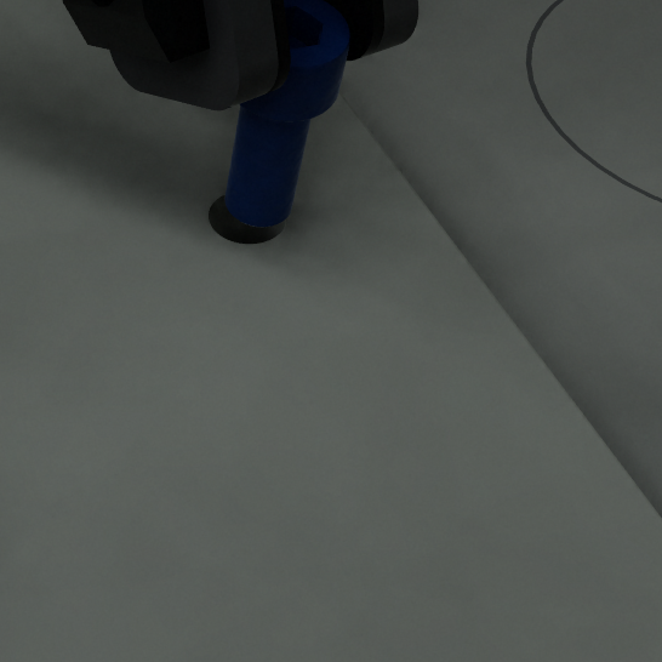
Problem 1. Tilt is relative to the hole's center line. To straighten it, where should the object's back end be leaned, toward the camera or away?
It should be leaned away from the camera.
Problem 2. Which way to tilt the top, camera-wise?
Away from the camera.
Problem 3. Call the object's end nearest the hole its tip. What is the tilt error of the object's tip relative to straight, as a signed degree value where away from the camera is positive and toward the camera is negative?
+4°
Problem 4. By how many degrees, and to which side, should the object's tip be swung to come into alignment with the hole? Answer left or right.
5 degrees, right
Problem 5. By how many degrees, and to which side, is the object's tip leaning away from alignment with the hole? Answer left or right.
5 degrees, left
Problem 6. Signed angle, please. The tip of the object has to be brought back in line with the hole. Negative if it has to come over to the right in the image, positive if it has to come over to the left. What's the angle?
-5°
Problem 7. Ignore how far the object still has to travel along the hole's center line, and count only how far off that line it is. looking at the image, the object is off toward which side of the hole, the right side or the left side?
the right side
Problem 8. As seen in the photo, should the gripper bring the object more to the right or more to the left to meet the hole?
It should bring it more to the left.
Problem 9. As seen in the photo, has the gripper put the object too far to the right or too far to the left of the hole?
It has put it too far to the right.
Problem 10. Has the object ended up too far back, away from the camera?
No
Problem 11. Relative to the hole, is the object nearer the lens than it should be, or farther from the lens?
Nearer
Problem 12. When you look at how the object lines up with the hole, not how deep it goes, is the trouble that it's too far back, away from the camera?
No
